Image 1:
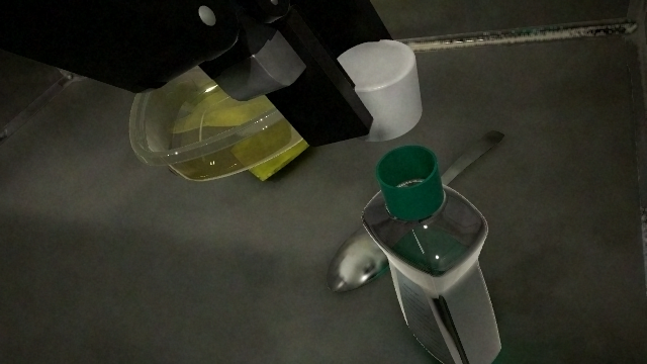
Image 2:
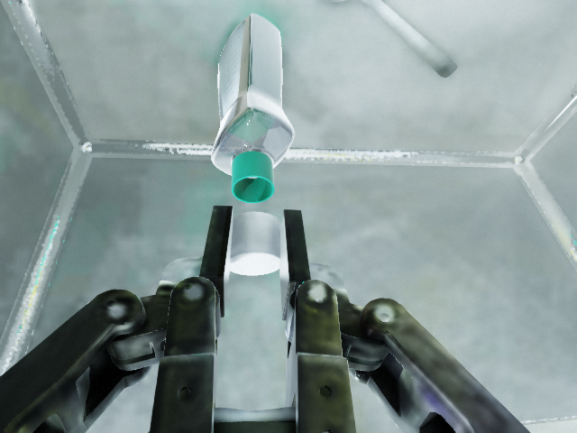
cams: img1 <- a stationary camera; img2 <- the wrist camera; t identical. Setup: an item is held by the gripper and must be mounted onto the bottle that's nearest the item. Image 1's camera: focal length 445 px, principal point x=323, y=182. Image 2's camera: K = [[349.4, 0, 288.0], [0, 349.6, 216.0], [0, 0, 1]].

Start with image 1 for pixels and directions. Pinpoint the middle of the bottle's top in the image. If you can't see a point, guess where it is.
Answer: x=405, y=166

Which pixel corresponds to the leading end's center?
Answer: x=381, y=114

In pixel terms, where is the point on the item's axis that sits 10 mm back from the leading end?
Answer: x=376, y=87

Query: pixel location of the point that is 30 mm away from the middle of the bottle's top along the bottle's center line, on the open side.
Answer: x=385, y=91

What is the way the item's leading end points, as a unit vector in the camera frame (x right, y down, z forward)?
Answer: [0.25, 0.66, 0.71]

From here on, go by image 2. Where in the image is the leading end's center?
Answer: x=253, y=225

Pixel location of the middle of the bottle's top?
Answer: x=253, y=190

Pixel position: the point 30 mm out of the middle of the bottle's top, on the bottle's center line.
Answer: x=255, y=245

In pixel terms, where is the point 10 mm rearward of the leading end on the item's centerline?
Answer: x=254, y=247

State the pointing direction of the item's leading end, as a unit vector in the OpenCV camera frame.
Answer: [-0.06, -0.86, 0.51]

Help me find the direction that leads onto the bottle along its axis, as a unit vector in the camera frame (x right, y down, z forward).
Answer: [-0.09, -0.81, 0.57]

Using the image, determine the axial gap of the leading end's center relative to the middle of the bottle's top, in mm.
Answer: 22

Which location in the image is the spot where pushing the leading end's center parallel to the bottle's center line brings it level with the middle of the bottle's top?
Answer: x=252, y=186

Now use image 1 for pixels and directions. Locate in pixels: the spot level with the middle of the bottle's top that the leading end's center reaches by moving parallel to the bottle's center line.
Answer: x=397, y=167

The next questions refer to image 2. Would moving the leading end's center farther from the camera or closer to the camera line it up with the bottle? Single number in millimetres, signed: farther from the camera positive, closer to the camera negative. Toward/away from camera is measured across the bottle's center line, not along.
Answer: 3

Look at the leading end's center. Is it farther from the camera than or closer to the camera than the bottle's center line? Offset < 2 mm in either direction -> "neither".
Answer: Closer

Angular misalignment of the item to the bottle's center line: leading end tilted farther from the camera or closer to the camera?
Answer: Closer

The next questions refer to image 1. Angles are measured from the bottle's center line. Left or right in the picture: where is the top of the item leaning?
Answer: Right

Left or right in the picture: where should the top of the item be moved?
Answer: Left
